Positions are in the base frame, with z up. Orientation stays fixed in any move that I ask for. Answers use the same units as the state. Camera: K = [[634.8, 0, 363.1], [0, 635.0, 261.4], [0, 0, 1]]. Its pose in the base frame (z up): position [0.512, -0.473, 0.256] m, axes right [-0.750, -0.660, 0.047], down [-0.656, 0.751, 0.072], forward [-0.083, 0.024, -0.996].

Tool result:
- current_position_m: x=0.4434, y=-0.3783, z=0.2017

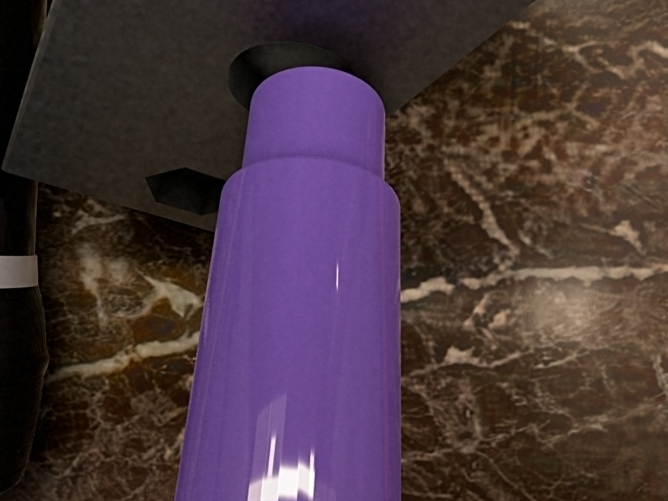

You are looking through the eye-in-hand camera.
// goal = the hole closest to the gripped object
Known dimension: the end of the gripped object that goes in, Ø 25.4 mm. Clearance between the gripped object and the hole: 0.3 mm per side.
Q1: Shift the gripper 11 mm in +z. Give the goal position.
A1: x=0.4434, y=-0.3783, z=0.2127
